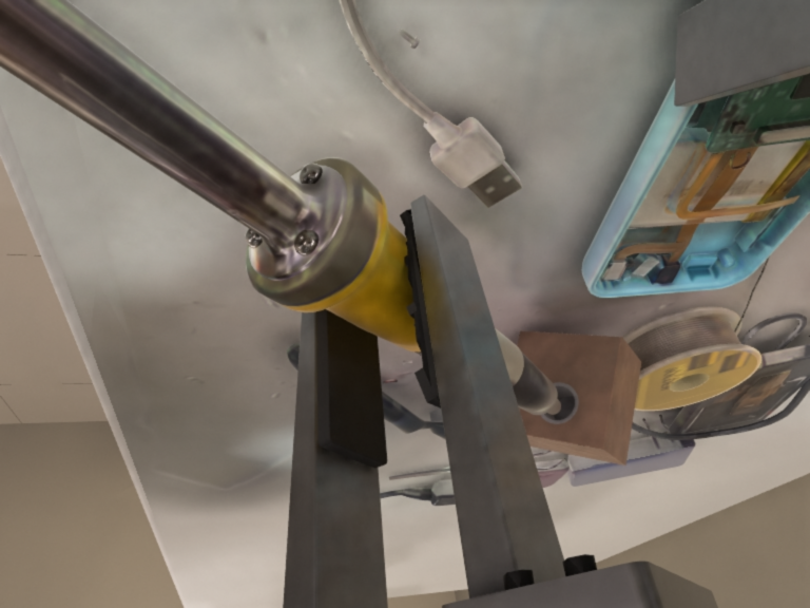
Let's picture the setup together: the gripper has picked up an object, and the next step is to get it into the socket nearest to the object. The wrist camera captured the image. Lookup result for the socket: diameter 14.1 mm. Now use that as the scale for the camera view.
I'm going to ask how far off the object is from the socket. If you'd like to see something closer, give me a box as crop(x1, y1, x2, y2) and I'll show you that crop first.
crop(490, 360, 630, 500)
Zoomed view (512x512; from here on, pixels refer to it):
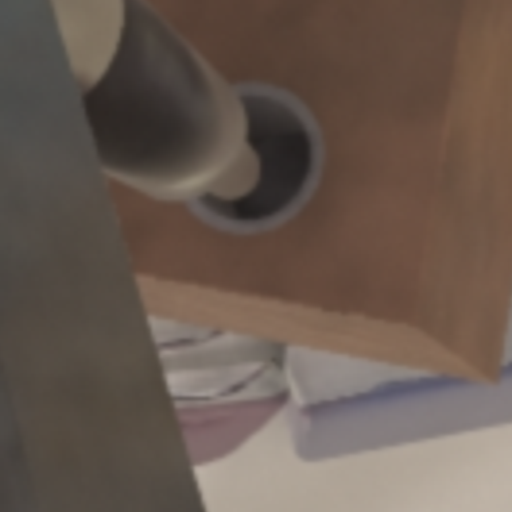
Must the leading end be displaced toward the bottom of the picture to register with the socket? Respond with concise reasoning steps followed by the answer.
Leading end at (231, 169), socket at (246, 156)
Gap along the axis ≈ 17.7 mm
Pushed straight in, it lands at (293, 215)
Its miss has a component of 66.0 px toward the bottom of the picture
Scale that way ≈ 9.04 px/mm
Offset = 66.0 / 9.04 = 7.3 mm
Answer: No
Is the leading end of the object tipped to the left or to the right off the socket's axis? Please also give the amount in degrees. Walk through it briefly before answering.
Leading end at (231, 169)
20 mm back along its center line: (148, 111)
If it were straight, that would be at (151, 110)
The difference has a component of 2.3 px to the left
At about 10.36 px/mm, that's 2.3 / 10.36 = 0.2 mm
Its tail end leans asin(0.2 / 20) = 1° that way, so its leading end points to the right
Answer: 1° right
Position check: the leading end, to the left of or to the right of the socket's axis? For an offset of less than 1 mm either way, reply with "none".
Right
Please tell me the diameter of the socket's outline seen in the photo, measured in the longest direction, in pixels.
130
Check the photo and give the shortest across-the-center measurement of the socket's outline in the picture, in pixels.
122
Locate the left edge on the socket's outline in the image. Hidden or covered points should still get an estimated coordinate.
(185, 169)
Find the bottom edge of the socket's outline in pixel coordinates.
(255, 219)
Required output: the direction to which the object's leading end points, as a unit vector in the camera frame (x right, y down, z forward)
[0.57, 0.40, 0.72]
